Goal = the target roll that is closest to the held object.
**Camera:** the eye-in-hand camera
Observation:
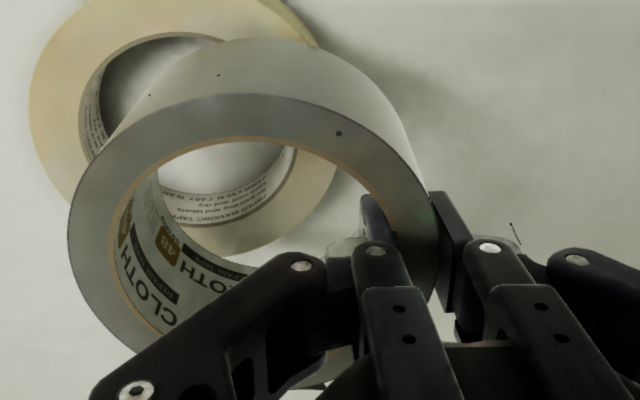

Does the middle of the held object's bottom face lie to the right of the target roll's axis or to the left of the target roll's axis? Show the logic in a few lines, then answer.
Leading end at [268, 182], target roll at [191, 140]
Gap along the axis ≈ 23.3 mm
Pushed straight on, it lands at [267, 151]
Its miss has a component of 77.2 px to the right
Scale that way ≈ 2.63 px/mm
Offset = 77.2 / 2.63 = 29.4 mm
Answer: right
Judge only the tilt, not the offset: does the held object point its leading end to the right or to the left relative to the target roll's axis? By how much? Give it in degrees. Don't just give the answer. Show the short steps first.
Leading end at [268, 182]
30 mm back along its center line: [261, 230]
If it were straight, that would be at [269, 231]
The difference has a component of 7.6 px to the left
At about 3.26 px/mm, that's 7.6 / 3.26 = 2.3 mm
Its tail end leans asin(2.3 / 30) = 4° that way, so its leading end points to the right
Answer: 4° right
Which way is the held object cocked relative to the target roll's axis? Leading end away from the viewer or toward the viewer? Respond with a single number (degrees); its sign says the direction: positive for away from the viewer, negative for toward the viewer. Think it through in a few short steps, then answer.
If it were straight, the held object would be seen about 31° from end-on
It's seen about 30° from end-on
Its tail end leans 31 - 30 = 1° toward the viewer, so its leading end points away from the viewer
Answer: 1
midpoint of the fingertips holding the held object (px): [401, 220]
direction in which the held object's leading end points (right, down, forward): [-0.02, -0.52, 0.86]
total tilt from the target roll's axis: 4°
